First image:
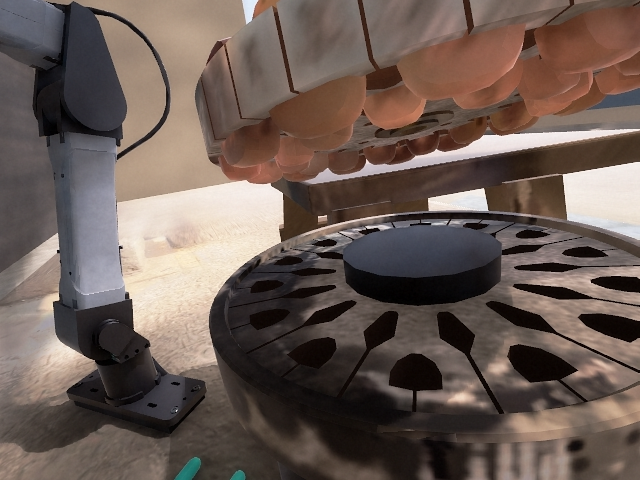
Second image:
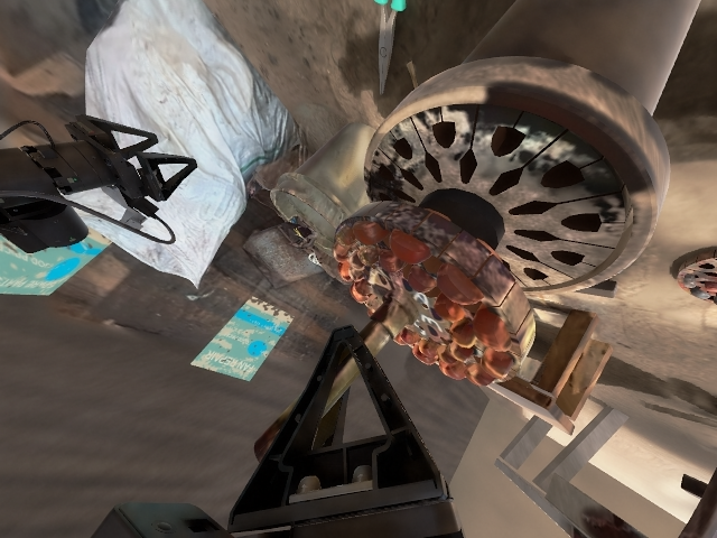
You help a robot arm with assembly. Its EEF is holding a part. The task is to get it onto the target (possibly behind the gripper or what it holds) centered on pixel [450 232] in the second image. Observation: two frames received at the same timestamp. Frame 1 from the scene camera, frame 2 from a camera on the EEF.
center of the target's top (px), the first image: [417, 246]
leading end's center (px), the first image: [416, 145]
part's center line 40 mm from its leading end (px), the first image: [393, 22]
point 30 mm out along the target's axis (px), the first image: [412, 169]
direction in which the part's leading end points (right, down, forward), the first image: [0.21, 0.98, 0.08]
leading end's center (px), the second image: [422, 282]
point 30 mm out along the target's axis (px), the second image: [429, 265]
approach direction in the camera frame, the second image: [0.58, -0.77, 0.24]
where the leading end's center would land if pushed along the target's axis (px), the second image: [449, 241]
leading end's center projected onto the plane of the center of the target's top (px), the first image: [422, 255]
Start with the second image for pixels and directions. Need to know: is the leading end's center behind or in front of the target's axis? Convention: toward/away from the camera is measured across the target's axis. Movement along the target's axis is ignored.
behind
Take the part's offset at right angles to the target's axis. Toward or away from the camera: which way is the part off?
Away from the camera
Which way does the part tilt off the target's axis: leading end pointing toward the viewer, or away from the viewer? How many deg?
away, 10.3°
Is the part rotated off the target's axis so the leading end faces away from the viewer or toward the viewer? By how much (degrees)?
away, 10.3°
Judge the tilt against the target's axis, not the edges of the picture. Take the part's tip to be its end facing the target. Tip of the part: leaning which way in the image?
Right
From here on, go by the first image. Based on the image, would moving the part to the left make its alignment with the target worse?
No
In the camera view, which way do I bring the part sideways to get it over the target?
To the left
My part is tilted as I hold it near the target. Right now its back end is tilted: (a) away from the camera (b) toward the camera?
a
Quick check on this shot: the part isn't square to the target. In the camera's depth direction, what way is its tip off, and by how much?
Toward the camera, 10.7°
